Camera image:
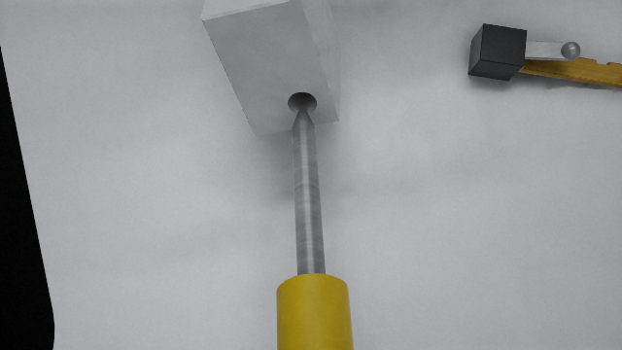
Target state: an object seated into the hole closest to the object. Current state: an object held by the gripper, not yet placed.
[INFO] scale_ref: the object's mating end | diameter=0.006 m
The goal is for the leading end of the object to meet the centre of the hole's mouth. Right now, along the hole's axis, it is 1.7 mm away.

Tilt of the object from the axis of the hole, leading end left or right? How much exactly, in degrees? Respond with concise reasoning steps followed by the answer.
Leading end at [302, 112]
50 mm back along its center line: [312, 286]
If it were straight, that would be at [290, 275]
The difference has a component of 22.6 px right
At about 4.86 px/mm, that's 22.6 / 4.86 = 4.7 mm
Its rear end leans asin(4.7 / 50) = 5° that way, so its leading end points left
=> left, 5°
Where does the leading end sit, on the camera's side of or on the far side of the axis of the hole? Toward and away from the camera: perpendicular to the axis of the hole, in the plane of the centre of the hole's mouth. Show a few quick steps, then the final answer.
Leading end at [302, 112], hole at [302, 103]
Gap along the axis ≈ 1.7 mm
Pushed straight in, it lands at [302, 108]
Its miss has a component of 4.7 px away from the camera
Scale that way ≈ 2.96 px/mm
Offset = 4.7 / 2.96 = 1.6 mm
=> far side
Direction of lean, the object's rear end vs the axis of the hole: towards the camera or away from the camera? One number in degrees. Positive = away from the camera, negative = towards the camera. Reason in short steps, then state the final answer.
Leading end at [302, 112]
50 mm back along its center line: [312, 286]
If it were straight, that would be at [290, 275]
The difference has a component of 10.7 px away from the camera
At about 2.74 px/mm, that's 10.7 / 2.74 = 3.9 mm
Its rear end leans asin(3.9 / 50) = 4° that way, so its leading end points towards the camera
=> 4
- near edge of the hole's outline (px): [303, 92]
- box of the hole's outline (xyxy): [287, 92, 317, 114]
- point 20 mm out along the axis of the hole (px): [298, 158]
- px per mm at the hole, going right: 3.9
